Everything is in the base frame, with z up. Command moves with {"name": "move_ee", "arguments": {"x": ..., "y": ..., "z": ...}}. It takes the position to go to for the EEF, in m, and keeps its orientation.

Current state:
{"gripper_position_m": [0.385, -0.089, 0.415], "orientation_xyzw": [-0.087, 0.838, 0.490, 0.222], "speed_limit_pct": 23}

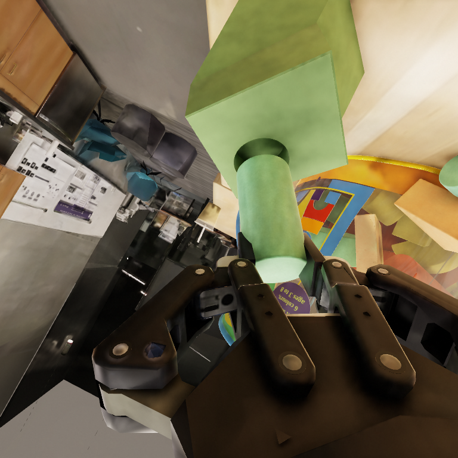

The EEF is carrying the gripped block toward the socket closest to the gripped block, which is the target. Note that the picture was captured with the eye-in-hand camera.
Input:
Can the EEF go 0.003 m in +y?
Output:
{"name": "move_ee", "arguments": {"x": 0.385, "y": -0.086, "z": 0.415}}
